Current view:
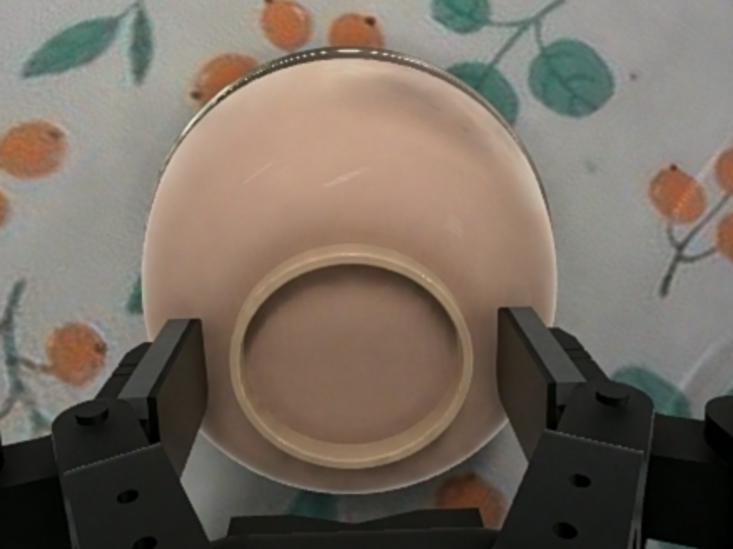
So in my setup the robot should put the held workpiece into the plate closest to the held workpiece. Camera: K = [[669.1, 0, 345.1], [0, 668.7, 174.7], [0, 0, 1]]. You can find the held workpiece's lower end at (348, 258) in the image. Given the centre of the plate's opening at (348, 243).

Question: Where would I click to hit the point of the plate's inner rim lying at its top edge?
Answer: (348, 56)

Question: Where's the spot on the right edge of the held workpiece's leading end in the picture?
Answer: (546, 257)

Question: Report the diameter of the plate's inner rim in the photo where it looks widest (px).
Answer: 390 px

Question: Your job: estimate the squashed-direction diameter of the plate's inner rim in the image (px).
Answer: 385 px

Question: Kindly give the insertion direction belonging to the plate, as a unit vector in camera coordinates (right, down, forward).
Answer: [0.00, 0.15, 0.99]

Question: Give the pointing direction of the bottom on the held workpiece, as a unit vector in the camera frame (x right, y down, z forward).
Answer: [0.00, -0.28, 0.96]

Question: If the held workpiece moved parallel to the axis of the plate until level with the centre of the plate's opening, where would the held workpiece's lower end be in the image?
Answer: (348, 260)

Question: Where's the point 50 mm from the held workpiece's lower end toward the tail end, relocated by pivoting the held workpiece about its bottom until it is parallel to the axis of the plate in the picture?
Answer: (349, 251)

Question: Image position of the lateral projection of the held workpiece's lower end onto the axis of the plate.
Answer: (348, 238)

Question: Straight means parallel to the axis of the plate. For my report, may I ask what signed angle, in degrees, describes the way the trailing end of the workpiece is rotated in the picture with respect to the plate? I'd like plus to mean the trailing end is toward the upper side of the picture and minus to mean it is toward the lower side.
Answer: -25.1°

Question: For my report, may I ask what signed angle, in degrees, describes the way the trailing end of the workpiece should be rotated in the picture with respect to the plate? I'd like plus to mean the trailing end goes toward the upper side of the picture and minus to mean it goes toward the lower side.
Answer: +25.1°

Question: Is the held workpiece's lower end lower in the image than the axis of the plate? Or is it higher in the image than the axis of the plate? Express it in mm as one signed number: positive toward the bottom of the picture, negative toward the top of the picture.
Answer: 6
